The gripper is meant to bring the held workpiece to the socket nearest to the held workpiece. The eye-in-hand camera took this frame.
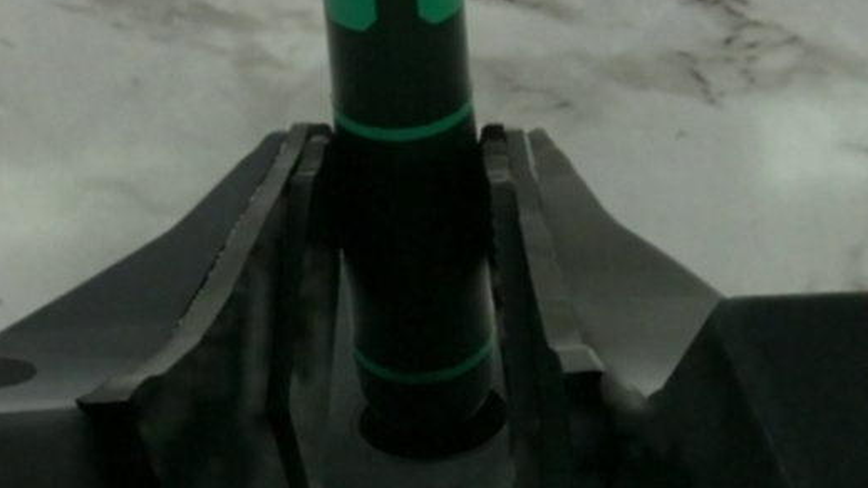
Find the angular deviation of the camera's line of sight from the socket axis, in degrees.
59 deg
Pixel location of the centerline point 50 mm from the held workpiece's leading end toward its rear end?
[401, 84]
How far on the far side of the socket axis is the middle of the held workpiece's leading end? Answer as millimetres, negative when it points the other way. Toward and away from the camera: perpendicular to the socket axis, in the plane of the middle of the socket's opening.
3.1
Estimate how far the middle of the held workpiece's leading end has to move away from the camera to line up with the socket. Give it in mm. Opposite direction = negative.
-3.1
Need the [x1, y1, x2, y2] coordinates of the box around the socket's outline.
[357, 378, 507, 458]
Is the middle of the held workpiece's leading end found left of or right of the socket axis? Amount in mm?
left, 0.3 mm
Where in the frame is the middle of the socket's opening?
[433, 416]
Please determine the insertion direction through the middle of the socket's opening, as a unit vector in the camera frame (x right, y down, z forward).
[0.06, 0.95, 0.31]
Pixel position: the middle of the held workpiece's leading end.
[428, 390]
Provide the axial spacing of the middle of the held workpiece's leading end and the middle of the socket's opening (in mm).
2.2 mm
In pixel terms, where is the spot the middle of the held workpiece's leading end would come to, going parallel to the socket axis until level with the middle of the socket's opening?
[429, 404]
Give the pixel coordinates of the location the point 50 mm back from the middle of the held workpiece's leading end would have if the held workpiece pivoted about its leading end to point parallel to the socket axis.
[397, 35]
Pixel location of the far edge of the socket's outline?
[429, 379]
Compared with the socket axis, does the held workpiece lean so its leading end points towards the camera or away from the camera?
away
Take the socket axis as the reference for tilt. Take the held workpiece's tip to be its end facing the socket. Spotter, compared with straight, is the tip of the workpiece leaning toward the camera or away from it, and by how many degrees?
Away from the camera, 17°
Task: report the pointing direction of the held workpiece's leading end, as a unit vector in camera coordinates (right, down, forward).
[0.03, 0.82, 0.57]
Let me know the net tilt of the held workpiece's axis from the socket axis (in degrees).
17 deg
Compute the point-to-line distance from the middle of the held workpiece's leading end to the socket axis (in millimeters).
3.1 mm
